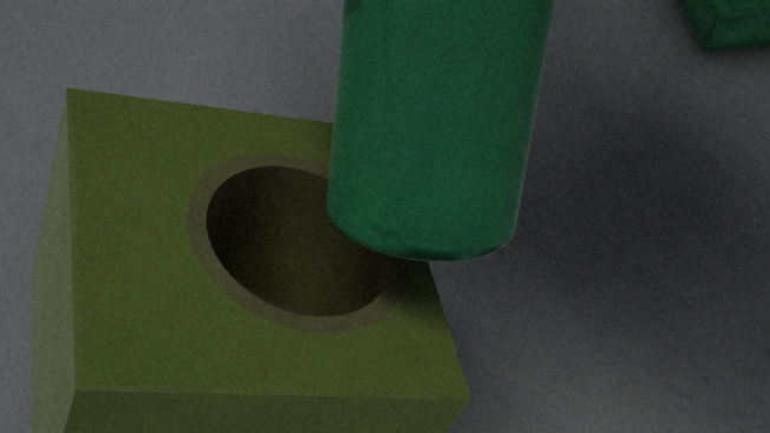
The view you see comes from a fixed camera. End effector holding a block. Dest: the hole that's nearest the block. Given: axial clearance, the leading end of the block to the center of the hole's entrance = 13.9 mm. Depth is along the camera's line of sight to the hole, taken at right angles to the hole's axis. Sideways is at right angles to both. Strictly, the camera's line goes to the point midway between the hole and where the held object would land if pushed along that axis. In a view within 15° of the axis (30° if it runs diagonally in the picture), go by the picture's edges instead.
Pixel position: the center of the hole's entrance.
(300, 237)
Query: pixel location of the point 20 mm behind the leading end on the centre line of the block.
(434, 103)
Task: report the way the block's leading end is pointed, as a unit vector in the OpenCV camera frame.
[-0.08, 0.90, 0.44]
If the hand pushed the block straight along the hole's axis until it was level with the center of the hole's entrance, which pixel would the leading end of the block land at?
(387, 277)
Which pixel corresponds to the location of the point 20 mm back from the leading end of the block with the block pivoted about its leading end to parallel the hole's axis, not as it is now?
(472, 133)
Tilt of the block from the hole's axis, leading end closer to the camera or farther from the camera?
closer
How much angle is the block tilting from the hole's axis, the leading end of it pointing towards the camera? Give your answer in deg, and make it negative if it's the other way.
16
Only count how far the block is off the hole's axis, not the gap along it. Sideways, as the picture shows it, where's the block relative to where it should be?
Too far right
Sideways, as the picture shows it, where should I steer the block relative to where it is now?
Further left
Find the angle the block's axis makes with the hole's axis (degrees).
26
